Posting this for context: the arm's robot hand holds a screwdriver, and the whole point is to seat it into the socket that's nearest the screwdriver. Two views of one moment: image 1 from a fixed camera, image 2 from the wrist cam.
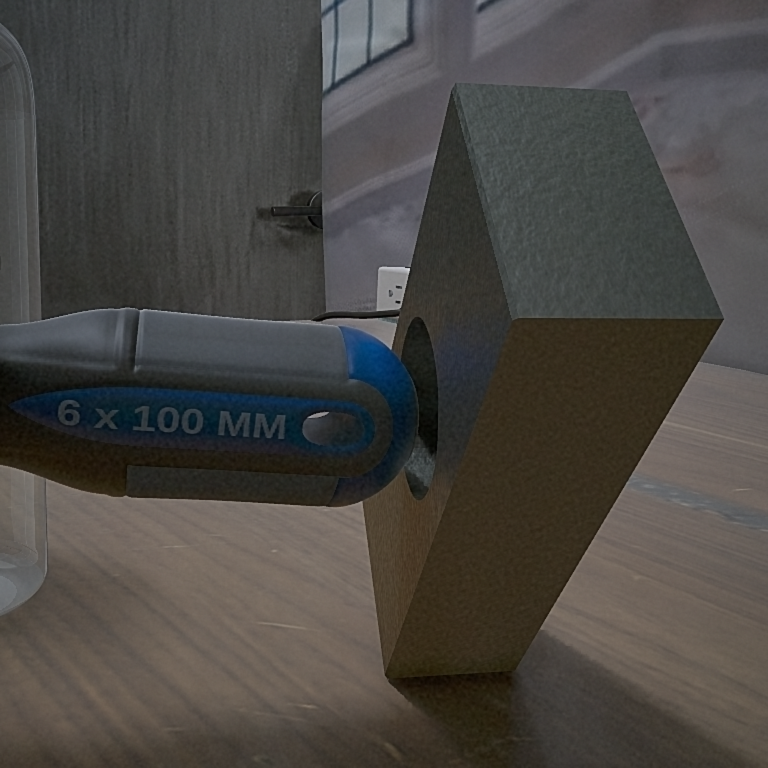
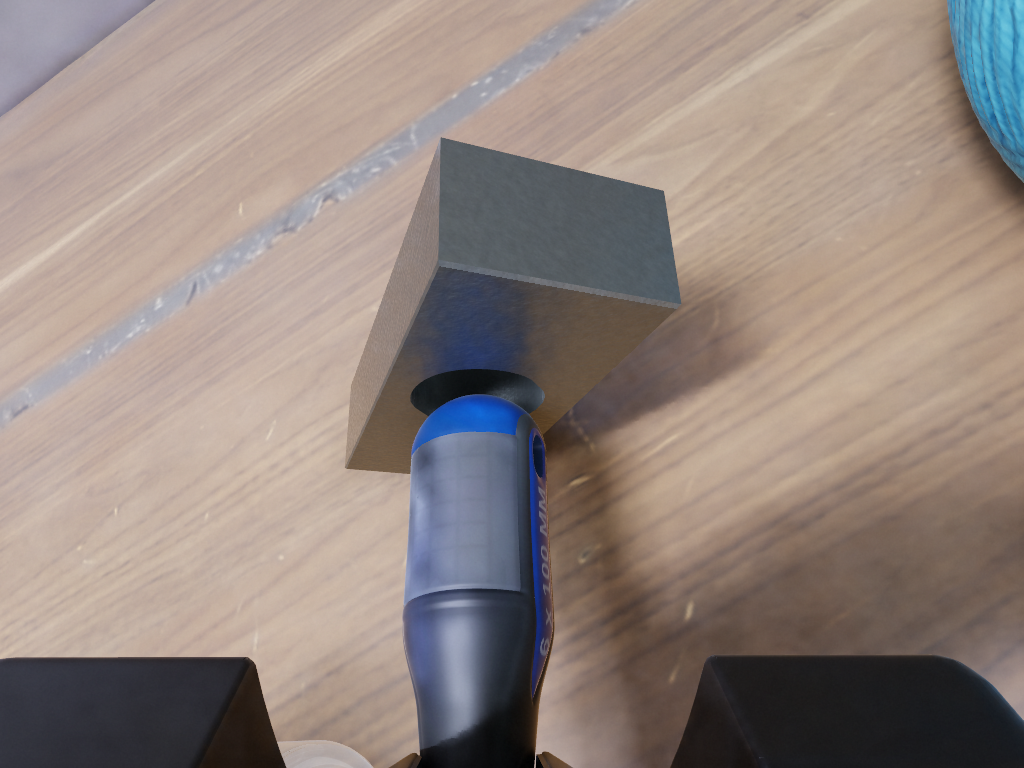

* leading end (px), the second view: (478, 405)
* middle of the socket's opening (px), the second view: (477, 399)
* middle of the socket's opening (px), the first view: (416, 408)

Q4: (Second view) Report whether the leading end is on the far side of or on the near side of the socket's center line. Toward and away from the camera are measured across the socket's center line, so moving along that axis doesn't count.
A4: far side

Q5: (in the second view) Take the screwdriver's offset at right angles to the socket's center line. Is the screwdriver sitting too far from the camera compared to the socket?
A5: Yes
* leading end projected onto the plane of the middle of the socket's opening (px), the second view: (478, 403)
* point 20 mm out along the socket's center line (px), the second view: (478, 472)
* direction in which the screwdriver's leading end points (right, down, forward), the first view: [0.97, 0.07, 0.23]
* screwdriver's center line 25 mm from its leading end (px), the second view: (479, 494)

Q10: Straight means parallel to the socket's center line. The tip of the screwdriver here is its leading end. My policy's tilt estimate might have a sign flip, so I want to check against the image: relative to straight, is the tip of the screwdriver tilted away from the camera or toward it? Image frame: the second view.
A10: The tip is tilted away from the camera.

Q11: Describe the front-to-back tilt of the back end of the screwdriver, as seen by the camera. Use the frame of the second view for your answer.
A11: Leaning toward the camera
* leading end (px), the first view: (412, 421)
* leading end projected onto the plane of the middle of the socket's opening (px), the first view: (415, 421)
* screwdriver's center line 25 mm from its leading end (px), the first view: (282, 413)
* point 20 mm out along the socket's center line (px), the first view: (312, 409)

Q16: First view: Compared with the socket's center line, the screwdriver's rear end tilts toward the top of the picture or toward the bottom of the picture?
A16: up

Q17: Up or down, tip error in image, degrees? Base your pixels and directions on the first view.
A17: Down 4°
